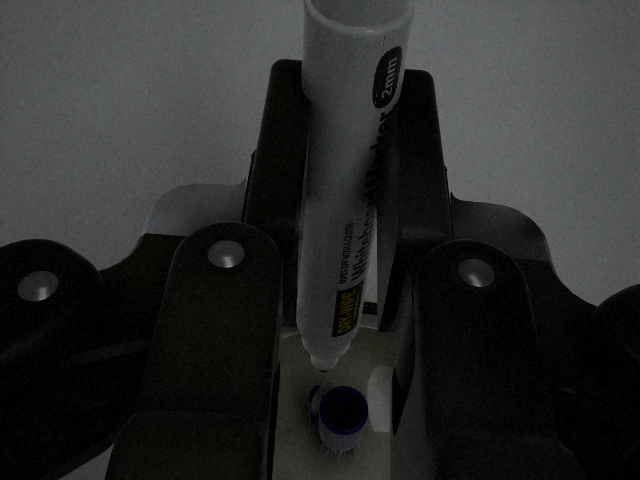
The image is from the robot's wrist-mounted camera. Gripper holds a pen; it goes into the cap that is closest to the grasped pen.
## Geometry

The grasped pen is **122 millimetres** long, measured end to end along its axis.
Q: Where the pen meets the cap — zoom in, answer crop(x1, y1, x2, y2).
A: crop(250, 270, 410, 430)
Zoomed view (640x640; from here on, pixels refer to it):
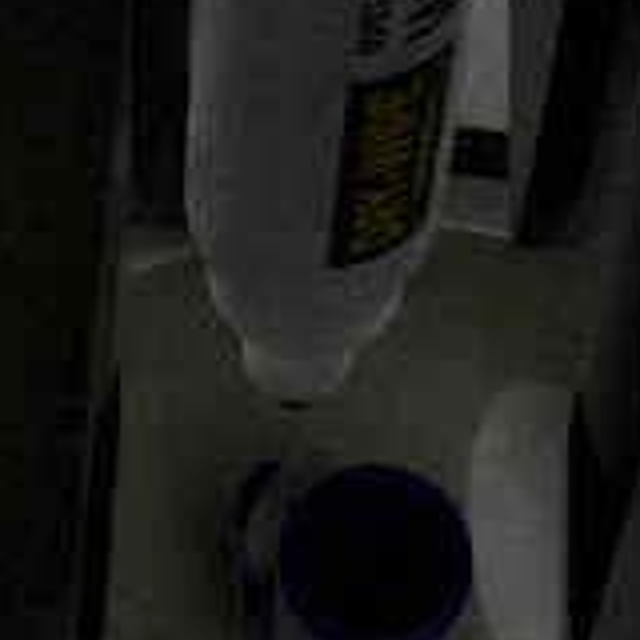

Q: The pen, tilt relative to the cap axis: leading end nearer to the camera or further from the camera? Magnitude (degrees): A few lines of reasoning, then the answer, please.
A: Leading end at (293, 399)
30 mm back along its center line: (314, 186)
If it were straight, that would be at (306, 220)
The difference has a component of 36.0 px further from the camera
At about 15.66 px/mm, that's 36.0 / 15.66 = 2.3 mm
Its tail end leans asin(2.3 / 30) = 4° that way, so its leading end points nearer to the camera
Answer: 4° nearer
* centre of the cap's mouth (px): (375, 558)
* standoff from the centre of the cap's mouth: 33.5 mm
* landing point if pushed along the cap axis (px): (283, 546)
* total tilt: 4°
